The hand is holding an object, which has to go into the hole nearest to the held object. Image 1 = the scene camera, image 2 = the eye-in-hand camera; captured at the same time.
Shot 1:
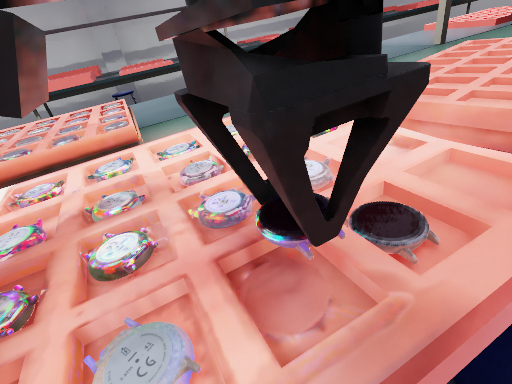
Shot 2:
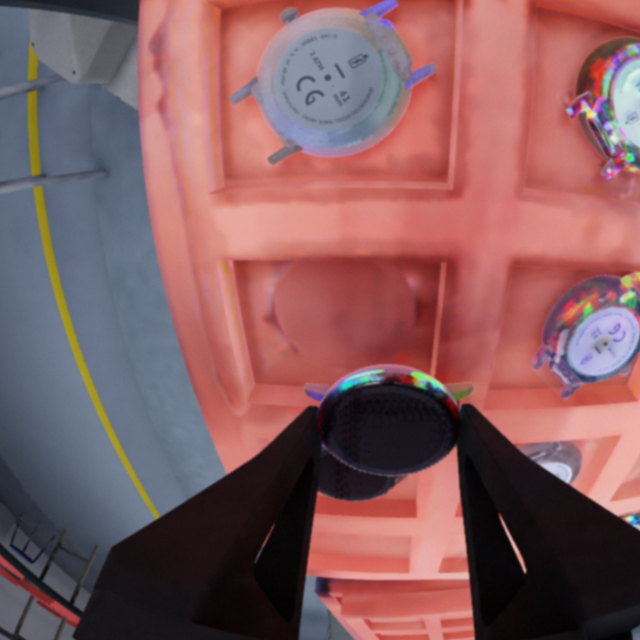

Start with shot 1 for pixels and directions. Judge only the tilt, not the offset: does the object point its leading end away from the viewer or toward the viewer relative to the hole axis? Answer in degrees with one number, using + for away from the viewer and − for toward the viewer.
+1
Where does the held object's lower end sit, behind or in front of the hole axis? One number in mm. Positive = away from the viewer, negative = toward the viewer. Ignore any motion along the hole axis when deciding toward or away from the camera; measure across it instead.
+25.1
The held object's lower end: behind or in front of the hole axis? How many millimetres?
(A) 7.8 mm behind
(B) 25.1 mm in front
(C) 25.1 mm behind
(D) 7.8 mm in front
C
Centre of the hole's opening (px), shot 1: (292, 276)
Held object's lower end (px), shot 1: (296, 226)
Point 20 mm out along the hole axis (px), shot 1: (288, 247)
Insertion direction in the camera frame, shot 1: [0.17, 0.84, 0.51]
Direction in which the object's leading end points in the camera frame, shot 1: [0.19, 0.83, 0.52]
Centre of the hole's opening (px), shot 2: (329, 343)
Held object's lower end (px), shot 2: (389, 409)
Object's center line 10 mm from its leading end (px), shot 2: (388, 432)
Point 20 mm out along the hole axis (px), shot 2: (318, 383)
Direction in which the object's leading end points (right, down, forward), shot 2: [0.02, -0.46, 0.89]
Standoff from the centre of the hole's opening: 10.9 mm
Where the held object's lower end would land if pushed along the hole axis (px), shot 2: (390, 387)
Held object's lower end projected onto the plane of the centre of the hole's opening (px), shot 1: (298, 241)
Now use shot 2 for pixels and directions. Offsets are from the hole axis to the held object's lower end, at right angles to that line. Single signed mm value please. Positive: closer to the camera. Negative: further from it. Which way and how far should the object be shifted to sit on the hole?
14.2
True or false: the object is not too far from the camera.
False
